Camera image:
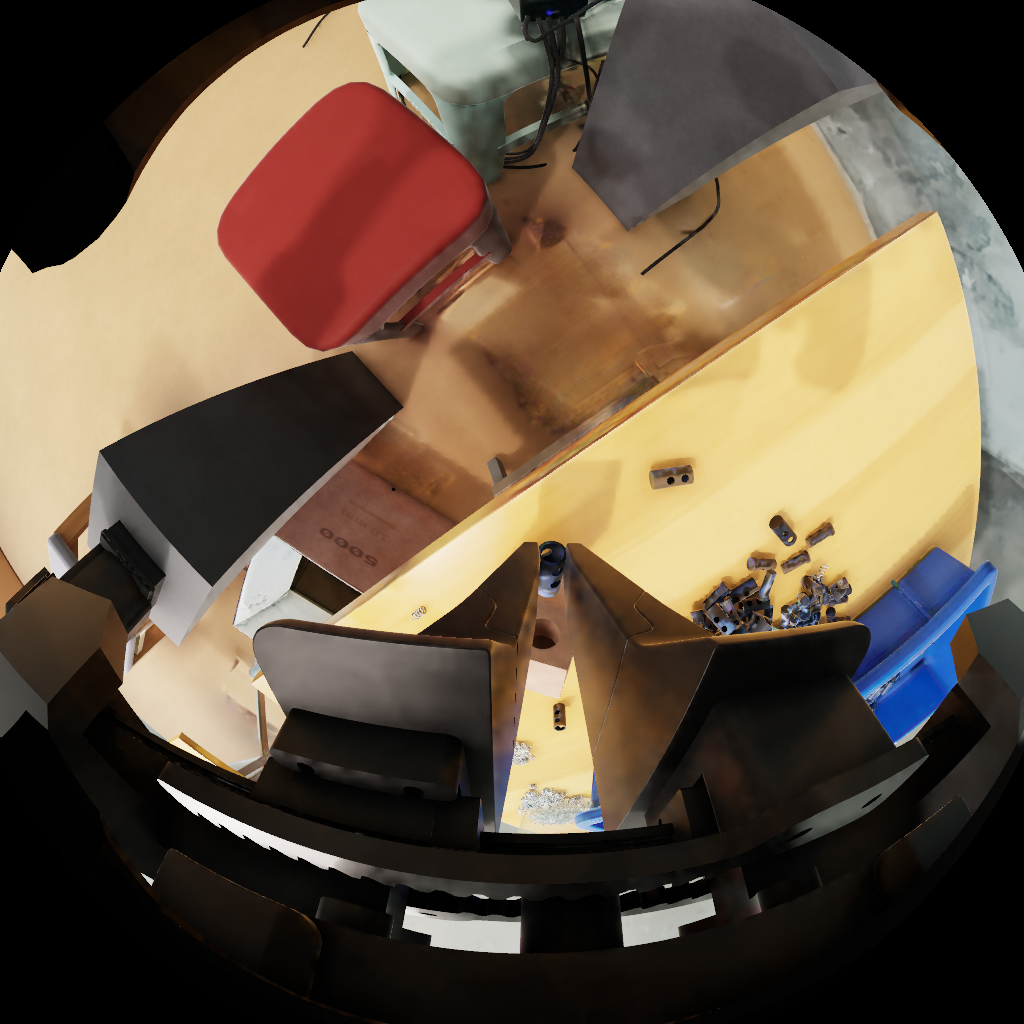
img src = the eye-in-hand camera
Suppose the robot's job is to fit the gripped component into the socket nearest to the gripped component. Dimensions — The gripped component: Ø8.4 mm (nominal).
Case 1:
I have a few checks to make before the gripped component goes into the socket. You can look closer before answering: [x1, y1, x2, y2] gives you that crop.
[480, 510, 650, 680]
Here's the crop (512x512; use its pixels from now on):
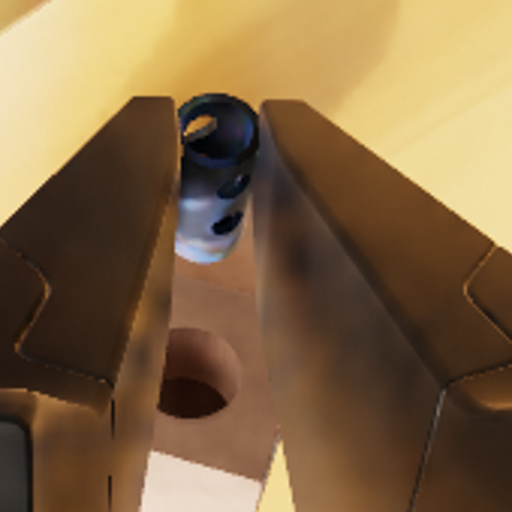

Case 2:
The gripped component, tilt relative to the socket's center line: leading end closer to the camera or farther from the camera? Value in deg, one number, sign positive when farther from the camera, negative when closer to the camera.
8.3

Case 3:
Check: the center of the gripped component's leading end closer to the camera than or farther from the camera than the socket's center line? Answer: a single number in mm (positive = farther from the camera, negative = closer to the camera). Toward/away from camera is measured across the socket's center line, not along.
8.9

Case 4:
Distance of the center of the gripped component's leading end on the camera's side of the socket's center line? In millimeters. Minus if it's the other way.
-8.9

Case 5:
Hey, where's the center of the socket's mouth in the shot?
(187, 371)

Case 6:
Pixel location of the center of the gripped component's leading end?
(203, 229)

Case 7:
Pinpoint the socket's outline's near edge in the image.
(181, 418)

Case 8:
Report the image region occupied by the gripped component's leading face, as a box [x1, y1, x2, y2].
[162, 195, 243, 264]

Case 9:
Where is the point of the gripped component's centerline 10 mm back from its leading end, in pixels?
(210, 177)

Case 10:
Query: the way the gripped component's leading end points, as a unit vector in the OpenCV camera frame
[0.00, 0.66, 0.75]

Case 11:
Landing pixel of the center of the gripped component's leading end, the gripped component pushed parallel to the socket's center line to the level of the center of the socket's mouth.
(194, 305)

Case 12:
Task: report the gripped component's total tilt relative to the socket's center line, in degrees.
8.3
